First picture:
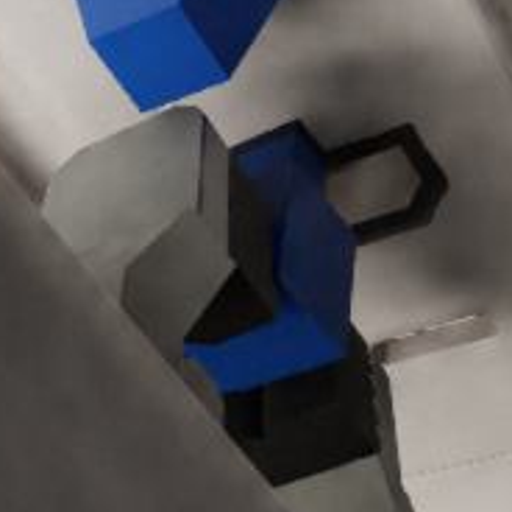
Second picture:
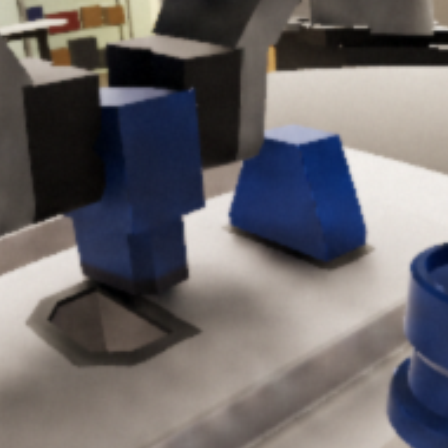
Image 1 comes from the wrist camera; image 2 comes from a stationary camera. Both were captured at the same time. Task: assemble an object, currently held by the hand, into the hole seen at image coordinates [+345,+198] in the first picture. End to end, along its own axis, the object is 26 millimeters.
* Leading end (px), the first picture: (258,167)
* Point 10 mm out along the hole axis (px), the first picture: (343,262)
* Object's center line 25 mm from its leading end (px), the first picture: (225,341)
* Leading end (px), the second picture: (129,274)
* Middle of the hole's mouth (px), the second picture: (99,319)
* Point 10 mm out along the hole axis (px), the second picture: (87,249)
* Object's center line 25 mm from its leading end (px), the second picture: (105,102)
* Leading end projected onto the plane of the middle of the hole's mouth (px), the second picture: (130,280)
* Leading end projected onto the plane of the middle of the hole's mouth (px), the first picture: (258,162)
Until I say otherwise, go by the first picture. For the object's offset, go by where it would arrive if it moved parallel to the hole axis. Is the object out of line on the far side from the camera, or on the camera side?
On the camera side, 4.6 mm.
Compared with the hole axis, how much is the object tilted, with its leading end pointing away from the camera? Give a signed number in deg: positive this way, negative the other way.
-1
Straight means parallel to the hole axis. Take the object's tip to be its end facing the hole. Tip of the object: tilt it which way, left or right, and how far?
2° to the left
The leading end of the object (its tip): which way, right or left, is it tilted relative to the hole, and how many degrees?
Right, 2°
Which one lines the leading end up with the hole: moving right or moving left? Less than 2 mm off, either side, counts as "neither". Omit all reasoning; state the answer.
Right
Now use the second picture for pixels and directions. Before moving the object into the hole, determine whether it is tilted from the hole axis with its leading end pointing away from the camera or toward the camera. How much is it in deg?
Toward, 2°
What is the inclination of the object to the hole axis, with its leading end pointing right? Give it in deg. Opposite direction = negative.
0
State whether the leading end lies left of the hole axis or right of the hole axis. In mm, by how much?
Right, 5.0 mm
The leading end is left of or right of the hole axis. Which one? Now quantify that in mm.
Right, 5.0 mm
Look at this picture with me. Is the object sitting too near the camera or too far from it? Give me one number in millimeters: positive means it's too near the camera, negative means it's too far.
-10.3 mm
